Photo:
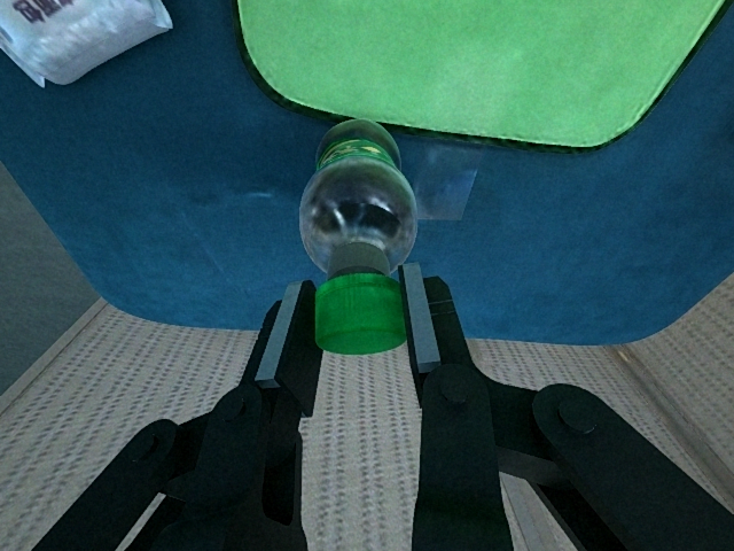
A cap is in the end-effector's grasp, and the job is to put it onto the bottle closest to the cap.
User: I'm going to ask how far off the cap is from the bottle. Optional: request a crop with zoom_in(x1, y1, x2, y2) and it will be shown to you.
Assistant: zoom_in(260, 200, 460, 400)
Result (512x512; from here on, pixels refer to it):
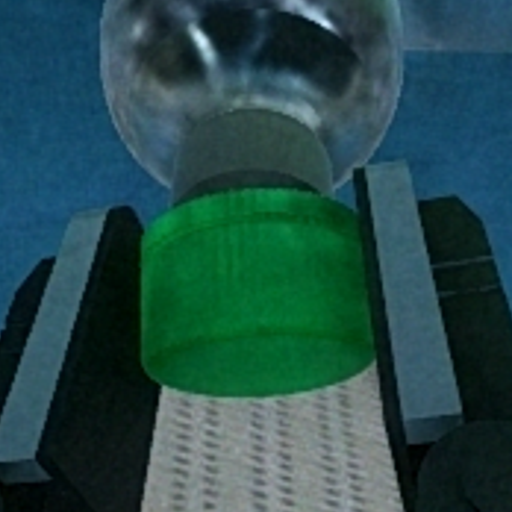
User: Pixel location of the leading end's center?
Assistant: (255, 242)
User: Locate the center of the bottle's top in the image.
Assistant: (252, 236)
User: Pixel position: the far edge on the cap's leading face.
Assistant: (253, 285)
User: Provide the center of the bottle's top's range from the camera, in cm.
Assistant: 10.6 cm
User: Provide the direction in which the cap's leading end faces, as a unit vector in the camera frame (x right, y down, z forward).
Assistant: [-0.06, -0.87, 0.49]
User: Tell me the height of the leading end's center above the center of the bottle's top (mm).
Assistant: 6.9 mm
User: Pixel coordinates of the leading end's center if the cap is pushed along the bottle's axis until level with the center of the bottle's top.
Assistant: (255, 209)
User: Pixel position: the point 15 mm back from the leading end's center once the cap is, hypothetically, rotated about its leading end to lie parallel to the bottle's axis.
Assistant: (255, 329)
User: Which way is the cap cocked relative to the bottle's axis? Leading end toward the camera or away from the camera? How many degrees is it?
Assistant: toward, 20°
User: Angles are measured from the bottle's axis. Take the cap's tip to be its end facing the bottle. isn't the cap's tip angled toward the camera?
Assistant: yes
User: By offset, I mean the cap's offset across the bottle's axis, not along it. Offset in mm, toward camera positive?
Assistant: 5.4 mm
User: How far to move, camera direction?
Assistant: 5.4 mm away from the camera.
